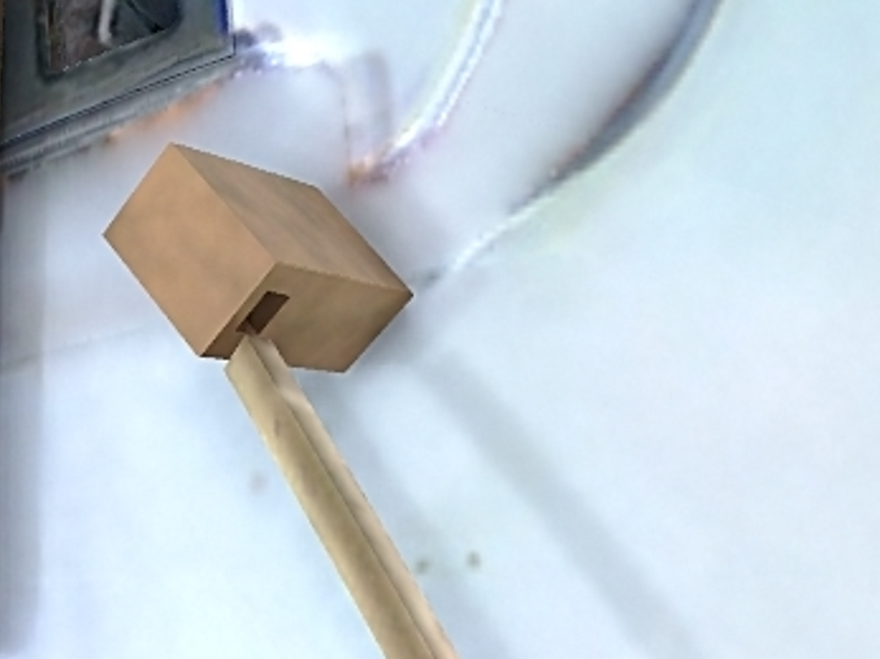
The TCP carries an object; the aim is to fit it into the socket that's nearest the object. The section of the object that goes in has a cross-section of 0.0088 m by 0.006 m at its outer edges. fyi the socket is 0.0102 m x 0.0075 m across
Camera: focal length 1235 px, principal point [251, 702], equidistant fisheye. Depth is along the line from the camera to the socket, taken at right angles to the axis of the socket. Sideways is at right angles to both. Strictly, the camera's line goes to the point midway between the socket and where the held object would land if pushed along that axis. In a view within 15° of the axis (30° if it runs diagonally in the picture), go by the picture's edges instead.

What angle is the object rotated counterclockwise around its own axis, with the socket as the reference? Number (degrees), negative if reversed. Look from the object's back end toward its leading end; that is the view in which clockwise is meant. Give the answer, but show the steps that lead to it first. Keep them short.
Across its leading end, its midline runs from [234, 370] to [258, 336]
Matched to the socket, that would run from [231, 369] to [260, 337]
So it's rolled about 9° counterclockwise
So: 9

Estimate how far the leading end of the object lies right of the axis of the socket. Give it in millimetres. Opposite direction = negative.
-7.0

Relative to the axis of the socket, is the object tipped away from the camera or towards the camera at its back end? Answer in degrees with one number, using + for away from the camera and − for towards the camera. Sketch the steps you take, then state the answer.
If it were straight, the object would be seen about 62° from end-on
It's seen about 54° from end-on
Its back end leans 62 - 54 = 8° towards the camera, so its leading end points away from the camera
So: -8
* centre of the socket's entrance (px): [262, 313]
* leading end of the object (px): [246, 353]
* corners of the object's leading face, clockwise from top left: [245, 335], [270, 338], [247, 371], [221, 369]
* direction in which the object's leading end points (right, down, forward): [-0.41, -0.83, 0.37]
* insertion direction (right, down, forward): [-0.55, -0.80, 0.26]
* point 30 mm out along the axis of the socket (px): [358, 431]
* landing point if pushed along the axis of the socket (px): [235, 339]
